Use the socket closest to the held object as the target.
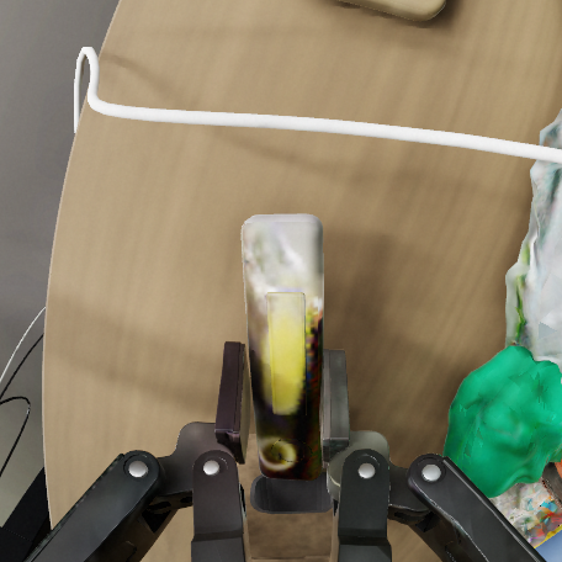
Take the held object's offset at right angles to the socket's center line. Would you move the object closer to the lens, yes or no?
Yes
